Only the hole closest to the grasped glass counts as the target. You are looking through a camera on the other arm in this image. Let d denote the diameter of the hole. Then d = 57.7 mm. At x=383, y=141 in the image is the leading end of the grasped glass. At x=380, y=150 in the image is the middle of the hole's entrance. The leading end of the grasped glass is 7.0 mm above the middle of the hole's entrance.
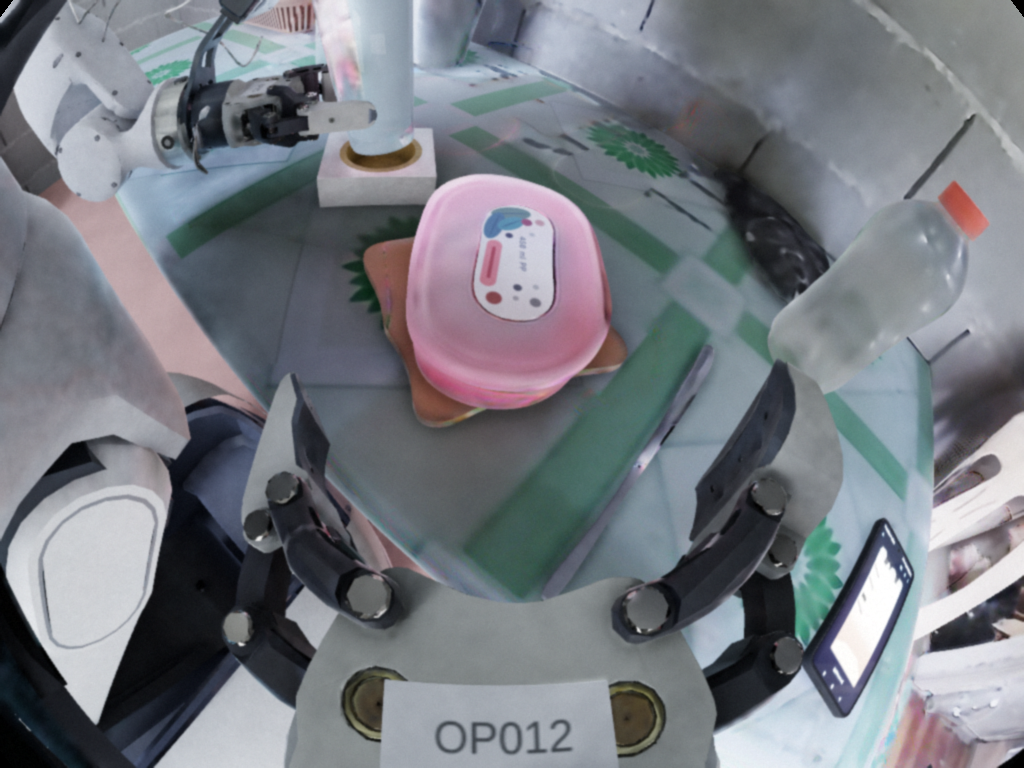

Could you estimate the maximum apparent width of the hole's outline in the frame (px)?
69
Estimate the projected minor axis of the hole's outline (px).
34
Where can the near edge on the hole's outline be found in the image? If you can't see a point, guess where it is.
x=380, y=168
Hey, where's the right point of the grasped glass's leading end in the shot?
x=414, y=136
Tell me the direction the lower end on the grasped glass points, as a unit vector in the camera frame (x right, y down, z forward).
[-0.03, 0.52, 0.85]
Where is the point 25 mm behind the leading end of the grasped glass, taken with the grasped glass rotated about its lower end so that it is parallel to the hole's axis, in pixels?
x=384, y=115
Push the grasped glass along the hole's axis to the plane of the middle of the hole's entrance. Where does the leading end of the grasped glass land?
x=382, y=148
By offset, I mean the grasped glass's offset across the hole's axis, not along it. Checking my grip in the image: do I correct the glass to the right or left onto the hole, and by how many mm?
Left, 1.6 mm
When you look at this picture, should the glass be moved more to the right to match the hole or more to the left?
left
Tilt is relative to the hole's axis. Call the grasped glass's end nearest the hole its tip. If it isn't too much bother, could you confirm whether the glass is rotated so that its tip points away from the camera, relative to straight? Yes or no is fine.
No
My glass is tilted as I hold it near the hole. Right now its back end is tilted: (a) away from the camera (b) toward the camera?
a
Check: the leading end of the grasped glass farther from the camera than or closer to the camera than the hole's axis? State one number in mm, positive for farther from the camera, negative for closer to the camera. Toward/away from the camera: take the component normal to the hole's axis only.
2.4
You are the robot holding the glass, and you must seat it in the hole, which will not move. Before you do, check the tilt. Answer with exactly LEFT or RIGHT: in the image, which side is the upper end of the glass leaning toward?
LEFT
